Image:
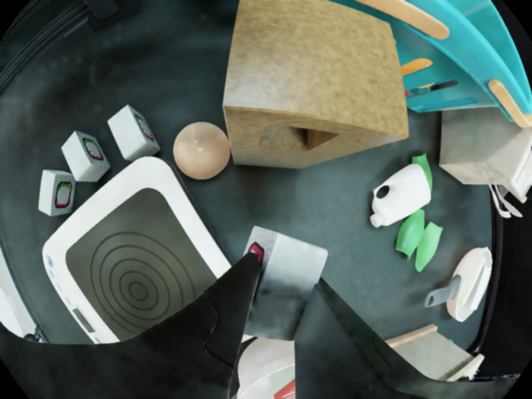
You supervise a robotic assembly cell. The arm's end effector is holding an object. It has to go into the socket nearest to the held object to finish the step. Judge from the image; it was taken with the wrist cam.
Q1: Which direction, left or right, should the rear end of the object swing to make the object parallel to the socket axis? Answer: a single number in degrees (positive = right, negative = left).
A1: 15

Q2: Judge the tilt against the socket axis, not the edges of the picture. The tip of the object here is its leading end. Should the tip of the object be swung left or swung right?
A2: It should be swung left.

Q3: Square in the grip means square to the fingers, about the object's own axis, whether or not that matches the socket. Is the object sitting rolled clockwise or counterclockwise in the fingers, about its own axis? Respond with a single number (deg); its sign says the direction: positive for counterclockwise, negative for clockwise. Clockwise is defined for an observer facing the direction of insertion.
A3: -10

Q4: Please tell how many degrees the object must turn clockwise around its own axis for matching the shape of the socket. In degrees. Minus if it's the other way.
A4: -9

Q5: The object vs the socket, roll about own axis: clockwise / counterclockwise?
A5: Clockwise

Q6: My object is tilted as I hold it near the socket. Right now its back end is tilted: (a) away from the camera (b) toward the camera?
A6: b

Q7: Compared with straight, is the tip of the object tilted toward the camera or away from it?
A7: The tip is tilted 13° away from the camera.

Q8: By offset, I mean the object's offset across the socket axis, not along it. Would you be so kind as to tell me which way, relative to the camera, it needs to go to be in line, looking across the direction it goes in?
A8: Toward the camera

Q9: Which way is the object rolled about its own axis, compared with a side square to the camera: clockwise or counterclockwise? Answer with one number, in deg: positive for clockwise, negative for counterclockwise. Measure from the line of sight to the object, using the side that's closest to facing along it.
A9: 24
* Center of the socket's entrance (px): [292, 140]
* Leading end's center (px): [287, 236]
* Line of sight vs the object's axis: 89 deg
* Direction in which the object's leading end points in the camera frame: [0.34, -0.93, 0.14]
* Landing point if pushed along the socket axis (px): [293, 143]
